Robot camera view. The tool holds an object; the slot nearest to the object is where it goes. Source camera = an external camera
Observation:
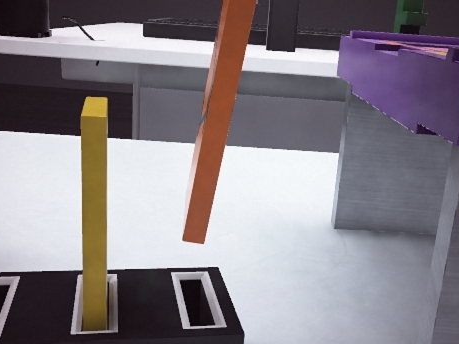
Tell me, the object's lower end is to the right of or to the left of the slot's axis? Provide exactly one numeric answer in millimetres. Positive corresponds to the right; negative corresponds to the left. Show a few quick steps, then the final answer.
Leading end at (194, 217), slot at (196, 297)
Gap along the axis ≈ 28.9 mm
Pushed straight in, it lands at (190, 294)
Its miss has a component of 6.2 px to the left
Scale that way ≈ 2.86 px/mm
Offset = 6.2 / 2.86 = 2.2 mm
Answer: -2.2
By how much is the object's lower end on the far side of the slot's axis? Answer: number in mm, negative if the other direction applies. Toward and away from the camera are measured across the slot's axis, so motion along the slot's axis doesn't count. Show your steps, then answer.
Leading end at (194, 217), slot at (196, 297)
Gap along the axis ≈ 28.9 mm
Pushed straight in, it lands at (190, 294)
Its miss has a component of 3.2 px further from the camera
Scale that way ≈ 1.33 px/mm
Offset = 3.2 / 1.33 = 2.4 mm
Answer: 2.4
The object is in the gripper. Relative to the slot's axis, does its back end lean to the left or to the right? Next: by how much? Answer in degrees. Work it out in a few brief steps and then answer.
Leading end at (194, 217)
50 mm back along its center line: (222, 74)
If it were straight, that would be at (201, 66)
The difference has a component of 21.7 px to the right
At about 3.26 px/mm, that's 21.7 / 3.26 = 6.7 mm
Its back end leans asin(6.7 / 50) = 8° that way, so its leading end points to the left
Answer: 8° right
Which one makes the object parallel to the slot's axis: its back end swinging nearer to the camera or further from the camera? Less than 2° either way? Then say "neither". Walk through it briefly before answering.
If it were straight, the object would be seen about 70° from end-on
It's seen about 61° from end-on
Its back end leans 70 - 61 = 9° nearer to the camera, so its leading end points further from the camera
Answer: further
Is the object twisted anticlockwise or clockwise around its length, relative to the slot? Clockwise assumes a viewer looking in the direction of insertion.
clockwise
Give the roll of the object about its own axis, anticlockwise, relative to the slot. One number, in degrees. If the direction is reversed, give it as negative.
-7
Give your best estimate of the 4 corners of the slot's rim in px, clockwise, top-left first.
(176, 274), (203, 273), (220, 324), (187, 325)
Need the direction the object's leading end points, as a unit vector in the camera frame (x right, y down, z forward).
[-0.21, 0.88, 0.43]
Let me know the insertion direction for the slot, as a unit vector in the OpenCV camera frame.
[-0.07, 0.95, 0.29]
